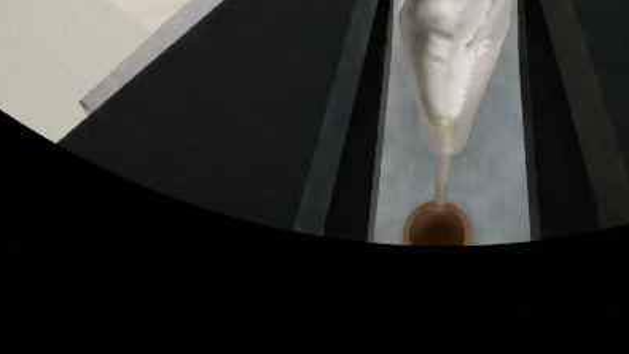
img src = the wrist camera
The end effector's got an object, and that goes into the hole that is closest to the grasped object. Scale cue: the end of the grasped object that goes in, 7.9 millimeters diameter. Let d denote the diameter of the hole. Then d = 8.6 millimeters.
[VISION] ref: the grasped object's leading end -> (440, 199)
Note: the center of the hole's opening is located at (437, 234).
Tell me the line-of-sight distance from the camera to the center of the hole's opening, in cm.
18.8 cm
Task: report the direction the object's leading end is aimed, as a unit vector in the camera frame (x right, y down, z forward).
[-0.04, 0.67, 0.74]
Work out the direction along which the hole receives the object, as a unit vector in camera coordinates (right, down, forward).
[-0.03, 0.52, 0.86]
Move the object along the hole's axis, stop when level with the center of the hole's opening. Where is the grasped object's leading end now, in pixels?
(440, 203)
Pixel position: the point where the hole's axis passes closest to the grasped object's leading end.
(437, 230)
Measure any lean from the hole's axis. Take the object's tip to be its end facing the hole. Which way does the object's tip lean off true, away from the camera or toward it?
Toward
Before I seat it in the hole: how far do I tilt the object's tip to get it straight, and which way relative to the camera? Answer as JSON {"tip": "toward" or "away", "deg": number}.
{"tip": "away", "deg": 11}
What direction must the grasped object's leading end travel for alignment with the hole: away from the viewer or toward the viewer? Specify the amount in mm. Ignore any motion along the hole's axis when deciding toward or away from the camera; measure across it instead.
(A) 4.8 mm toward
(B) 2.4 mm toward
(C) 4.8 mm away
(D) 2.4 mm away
A
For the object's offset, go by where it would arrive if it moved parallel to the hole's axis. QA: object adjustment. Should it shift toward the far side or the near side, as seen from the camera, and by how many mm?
Near side, 4.8 mm
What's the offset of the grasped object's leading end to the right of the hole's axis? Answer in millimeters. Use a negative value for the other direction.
0.2
